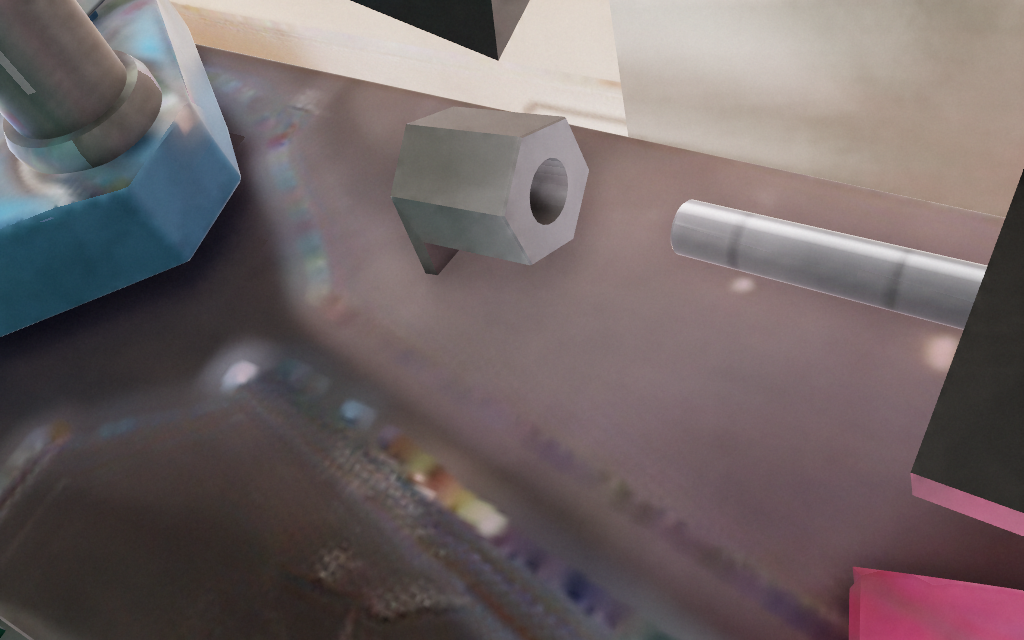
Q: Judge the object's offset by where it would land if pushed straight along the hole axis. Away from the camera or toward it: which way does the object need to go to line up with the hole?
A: toward
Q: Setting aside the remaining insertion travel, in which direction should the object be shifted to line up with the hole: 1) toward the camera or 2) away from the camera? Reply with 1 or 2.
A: 1
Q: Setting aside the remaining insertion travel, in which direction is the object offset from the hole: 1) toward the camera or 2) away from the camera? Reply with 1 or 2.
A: 2
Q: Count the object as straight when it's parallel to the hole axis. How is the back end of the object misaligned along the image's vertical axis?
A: Tilted down
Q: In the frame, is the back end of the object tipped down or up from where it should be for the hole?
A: down
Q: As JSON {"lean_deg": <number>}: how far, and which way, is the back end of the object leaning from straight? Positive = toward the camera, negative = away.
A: {"lean_deg": -2}
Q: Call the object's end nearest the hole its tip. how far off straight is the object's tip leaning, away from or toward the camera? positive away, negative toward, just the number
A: -2°
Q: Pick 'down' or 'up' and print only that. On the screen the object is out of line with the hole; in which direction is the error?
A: down
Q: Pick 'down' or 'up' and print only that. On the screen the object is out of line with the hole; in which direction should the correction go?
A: up
